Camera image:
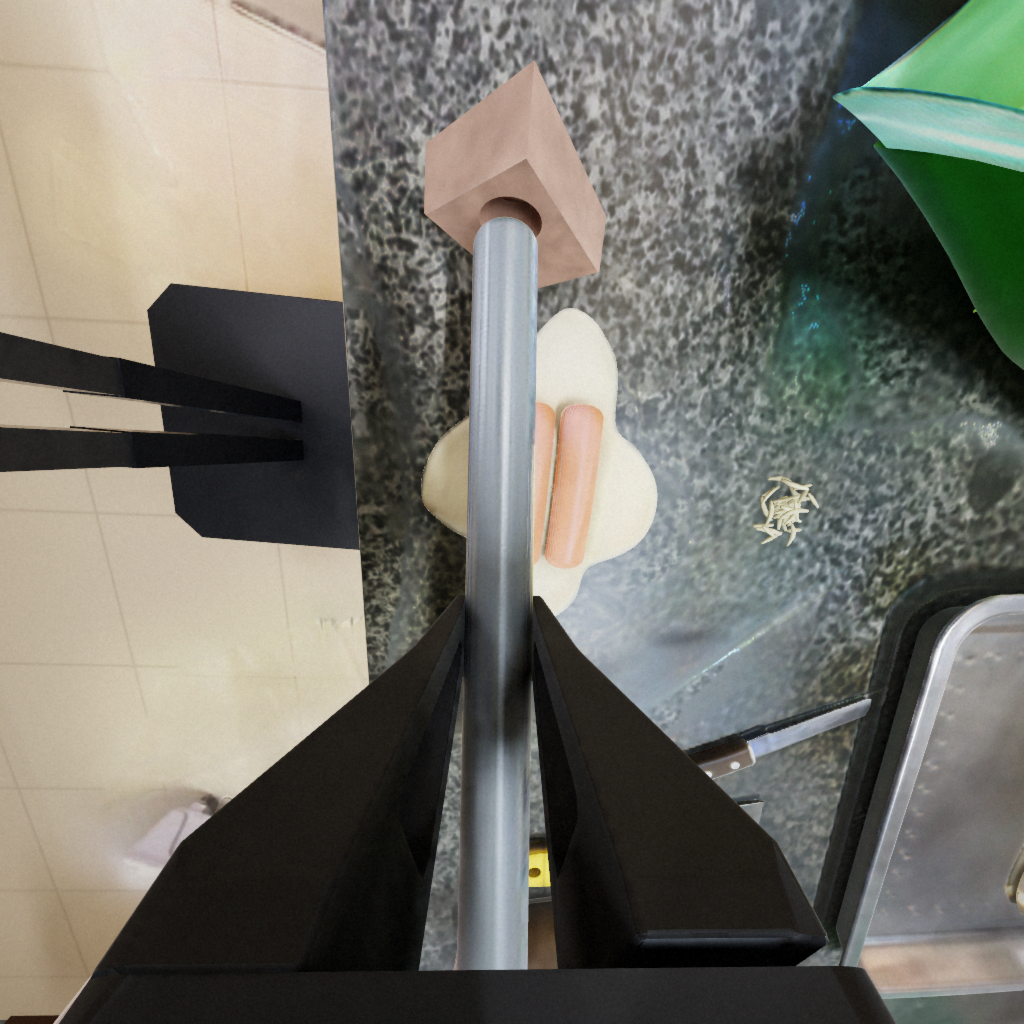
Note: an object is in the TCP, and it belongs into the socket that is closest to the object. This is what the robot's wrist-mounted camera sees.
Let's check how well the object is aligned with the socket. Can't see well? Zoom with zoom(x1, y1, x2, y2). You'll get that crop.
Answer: zoom(330, 0, 830, 500)
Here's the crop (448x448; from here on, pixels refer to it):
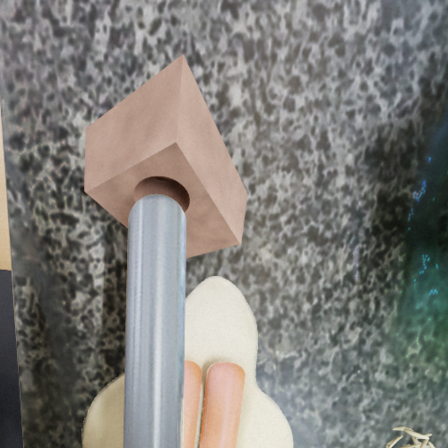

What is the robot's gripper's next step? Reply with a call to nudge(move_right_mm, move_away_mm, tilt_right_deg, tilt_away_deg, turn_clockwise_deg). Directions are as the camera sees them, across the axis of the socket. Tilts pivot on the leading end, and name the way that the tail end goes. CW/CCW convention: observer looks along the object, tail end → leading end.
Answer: nudge(1.1, 15.2, -3, 14, 0)
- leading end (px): [157, 222]
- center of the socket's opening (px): [161, 199]
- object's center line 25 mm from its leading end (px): [156, 283]
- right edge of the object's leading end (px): [186, 225]
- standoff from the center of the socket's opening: 18 mm
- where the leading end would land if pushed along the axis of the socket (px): [161, 170]
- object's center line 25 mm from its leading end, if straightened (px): [152, 291]
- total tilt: 14°
